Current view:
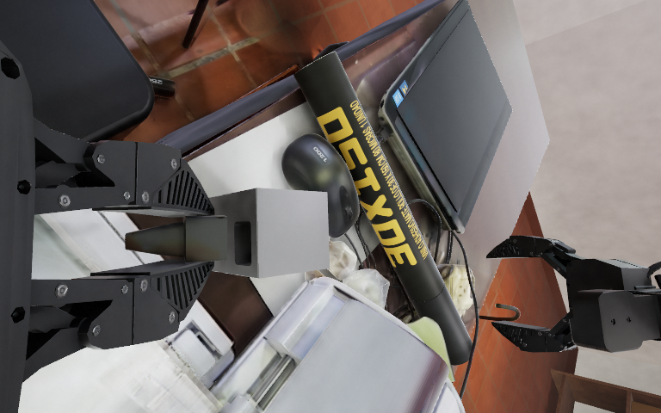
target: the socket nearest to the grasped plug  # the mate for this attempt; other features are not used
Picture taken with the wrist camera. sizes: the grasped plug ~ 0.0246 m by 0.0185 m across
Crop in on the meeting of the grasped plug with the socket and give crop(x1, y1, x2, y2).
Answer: crop(80, 140, 260, 320)
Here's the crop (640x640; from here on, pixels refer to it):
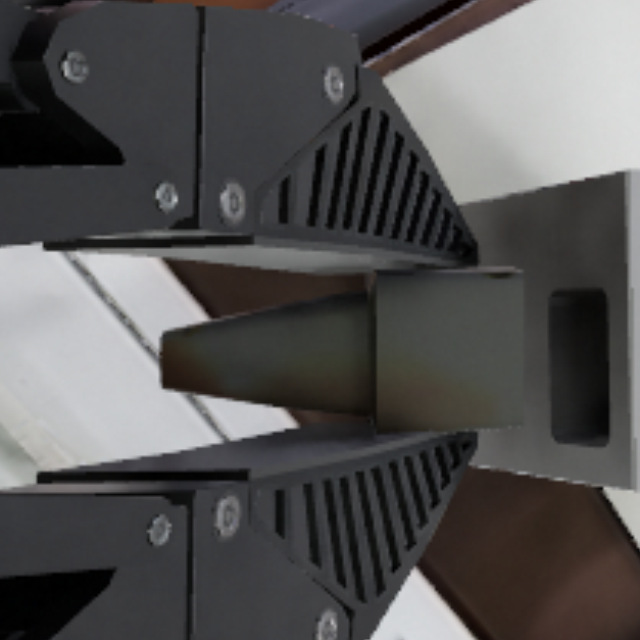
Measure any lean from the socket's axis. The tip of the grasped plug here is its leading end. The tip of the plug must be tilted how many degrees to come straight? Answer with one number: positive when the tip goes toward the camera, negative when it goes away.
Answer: -19°
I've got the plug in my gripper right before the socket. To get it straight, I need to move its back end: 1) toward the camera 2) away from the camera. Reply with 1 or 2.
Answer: 1
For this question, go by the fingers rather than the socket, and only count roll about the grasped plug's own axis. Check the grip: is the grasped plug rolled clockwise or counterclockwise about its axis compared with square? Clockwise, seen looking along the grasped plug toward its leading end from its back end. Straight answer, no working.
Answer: Clockwise
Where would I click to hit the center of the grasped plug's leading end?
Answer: (517, 345)
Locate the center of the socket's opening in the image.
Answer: (578, 366)
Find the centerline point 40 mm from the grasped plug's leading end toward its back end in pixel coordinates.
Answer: (235, 356)
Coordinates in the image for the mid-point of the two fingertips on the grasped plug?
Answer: (395, 346)
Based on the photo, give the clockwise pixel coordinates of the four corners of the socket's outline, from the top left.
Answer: (548, 289), (607, 285), (610, 449), (550, 442)
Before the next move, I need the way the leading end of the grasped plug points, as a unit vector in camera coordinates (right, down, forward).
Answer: [0.91, -0.01, 0.40]
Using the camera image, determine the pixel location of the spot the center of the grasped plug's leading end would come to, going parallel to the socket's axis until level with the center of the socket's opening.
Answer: (578, 342)
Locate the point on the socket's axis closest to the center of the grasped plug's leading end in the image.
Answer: (517, 370)
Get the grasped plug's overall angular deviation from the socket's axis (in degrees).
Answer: 19 deg
